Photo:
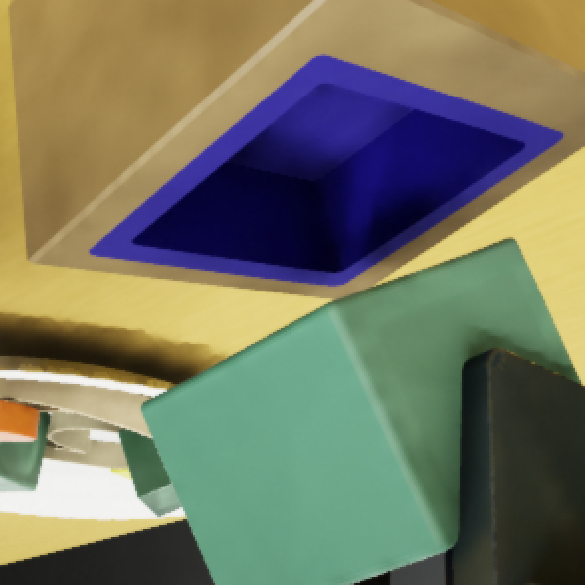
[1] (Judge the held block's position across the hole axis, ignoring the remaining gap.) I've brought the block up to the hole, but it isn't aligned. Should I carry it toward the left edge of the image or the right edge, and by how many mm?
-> The right edge, 4.3 mm
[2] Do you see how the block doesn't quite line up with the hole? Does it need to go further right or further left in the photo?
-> It needs to go further right.
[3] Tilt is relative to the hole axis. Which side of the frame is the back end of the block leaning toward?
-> Right
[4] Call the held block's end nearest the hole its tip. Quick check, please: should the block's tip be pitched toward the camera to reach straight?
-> No
